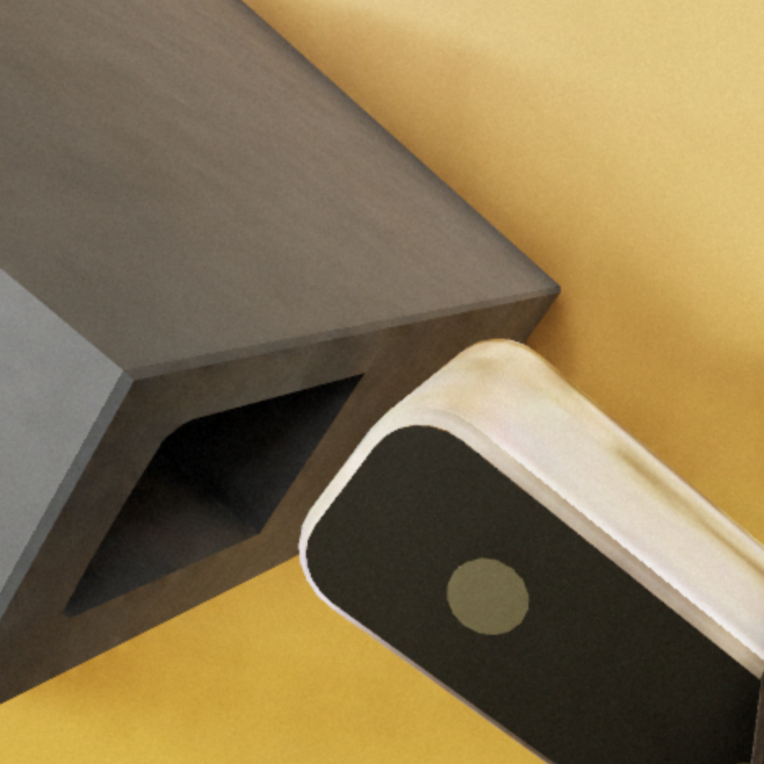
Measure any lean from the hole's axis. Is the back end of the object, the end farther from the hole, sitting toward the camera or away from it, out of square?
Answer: Away from it
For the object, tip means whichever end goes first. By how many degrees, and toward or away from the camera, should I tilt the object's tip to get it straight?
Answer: 10 degrees, away from the camera.
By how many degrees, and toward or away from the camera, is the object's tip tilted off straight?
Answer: 10 degrees, toward the camera.
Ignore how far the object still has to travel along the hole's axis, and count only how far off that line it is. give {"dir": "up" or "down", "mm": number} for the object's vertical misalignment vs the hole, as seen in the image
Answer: {"dir": "up", "mm": 11.4}
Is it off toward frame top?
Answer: Yes
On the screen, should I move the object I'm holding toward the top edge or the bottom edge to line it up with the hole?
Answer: bottom
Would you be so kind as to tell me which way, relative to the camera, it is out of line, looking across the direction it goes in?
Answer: Toward the camera
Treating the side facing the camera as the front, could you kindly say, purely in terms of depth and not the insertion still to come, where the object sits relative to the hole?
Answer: In front of it
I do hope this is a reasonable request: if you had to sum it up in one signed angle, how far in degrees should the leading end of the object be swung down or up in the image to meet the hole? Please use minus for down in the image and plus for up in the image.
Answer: +3°
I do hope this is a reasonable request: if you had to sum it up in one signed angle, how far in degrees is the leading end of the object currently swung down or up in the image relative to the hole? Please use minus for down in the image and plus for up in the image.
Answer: -3°
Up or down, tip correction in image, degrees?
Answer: Up 3°
